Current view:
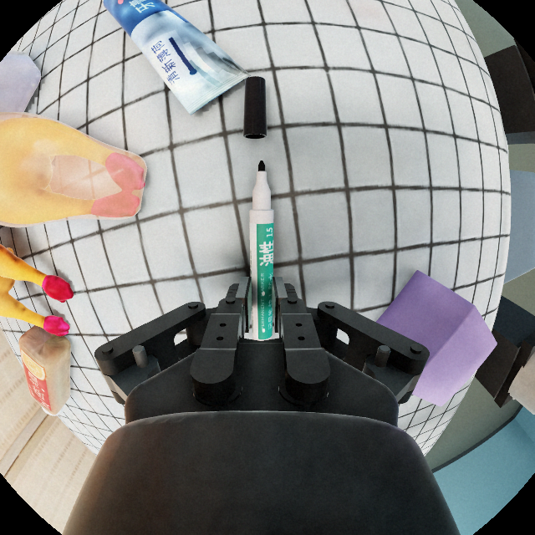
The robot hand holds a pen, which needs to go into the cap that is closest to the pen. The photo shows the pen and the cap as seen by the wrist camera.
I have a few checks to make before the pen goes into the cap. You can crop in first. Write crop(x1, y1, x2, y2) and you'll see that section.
crop(210, 130, 310, 230)
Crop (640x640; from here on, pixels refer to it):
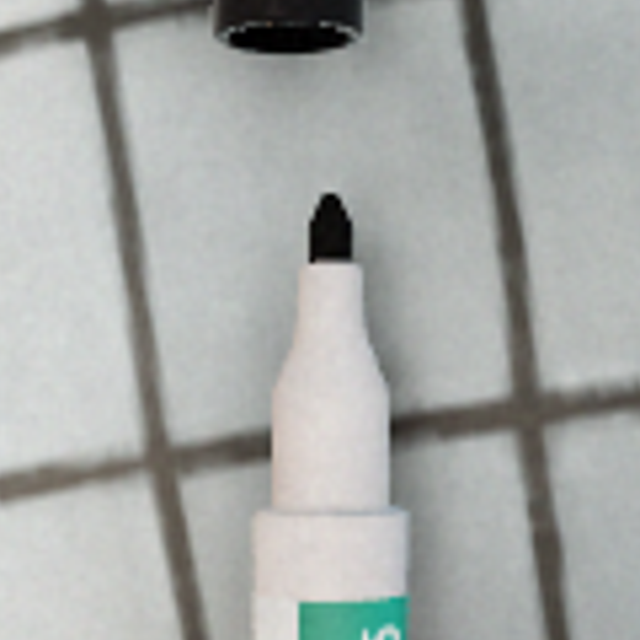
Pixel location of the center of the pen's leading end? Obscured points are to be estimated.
(330, 194)
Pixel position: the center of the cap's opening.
(289, 38)
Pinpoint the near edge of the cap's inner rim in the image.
(288, 23)
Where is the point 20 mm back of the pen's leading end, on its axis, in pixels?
(330, 395)
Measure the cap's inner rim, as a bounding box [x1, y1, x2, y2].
[228, 23, 349, 52]
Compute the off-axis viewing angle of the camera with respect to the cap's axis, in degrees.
76
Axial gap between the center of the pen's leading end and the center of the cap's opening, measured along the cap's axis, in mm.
16 mm
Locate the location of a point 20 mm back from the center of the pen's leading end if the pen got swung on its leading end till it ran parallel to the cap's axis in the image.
(331, 395)
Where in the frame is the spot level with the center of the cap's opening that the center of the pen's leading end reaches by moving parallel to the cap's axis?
(330, 38)
